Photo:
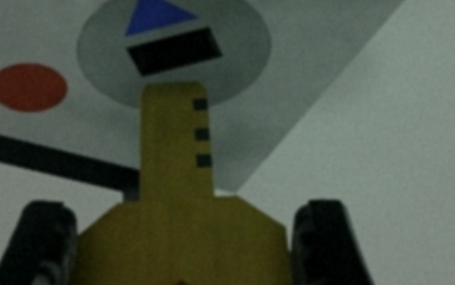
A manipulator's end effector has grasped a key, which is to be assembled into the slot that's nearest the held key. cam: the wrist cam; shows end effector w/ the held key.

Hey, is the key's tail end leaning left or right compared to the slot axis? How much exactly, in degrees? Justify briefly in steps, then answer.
Leading end at [173, 86]
30 mm back along its center line: [179, 244]
If it were straight, that would be at [181, 258]
The difference has a component of 1.2 px left
At about 7.6 px/mm, that's 1.2 / 7.6 = 0.2 mm
Its tail end leans asin(0.2 / 30) = 0° that way
Final answer: 0°
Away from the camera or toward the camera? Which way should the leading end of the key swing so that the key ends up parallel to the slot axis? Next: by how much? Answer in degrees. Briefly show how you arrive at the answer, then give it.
Leading end at [173, 86]
30 mm back along its center line: [179, 244]
If it were straight, that would be at [181, 258]
The difference has a component of 13.0 px toward the camera
At about 4.16 px/mm, that's 13.0 / 4.16 = 3.1 mm
Its tail end leans asin(3.1 / 30) = 6° that way, so its leading end points away from the camera
Final answer: Toward, 6°
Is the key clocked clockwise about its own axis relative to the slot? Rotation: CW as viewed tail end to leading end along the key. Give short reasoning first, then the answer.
Across its leading end, its midline runs from [142, 87] to [203, 84]
Matched to the slot, that would run from [144, 93] to [201, 78]
So it's rolled about 16° clockwise
Final answer: Yes
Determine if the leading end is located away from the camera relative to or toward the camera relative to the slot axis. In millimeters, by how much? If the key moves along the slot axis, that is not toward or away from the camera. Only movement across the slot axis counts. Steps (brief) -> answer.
Leading end at [173, 86], slot at [174, 52]
Gap along the axis ≈ 7.4 mm
Pushed straight in, it lands at [171, 49]
Its miss has a component of 3.0 px toward the camera
Scale that way ≈ 4.35 px/mm
Offset = 3.0 / 4.35 = 0.7 mm
Final answer: Toward, 0.7 mm
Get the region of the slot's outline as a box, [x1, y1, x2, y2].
[131, 30, 217, 73]
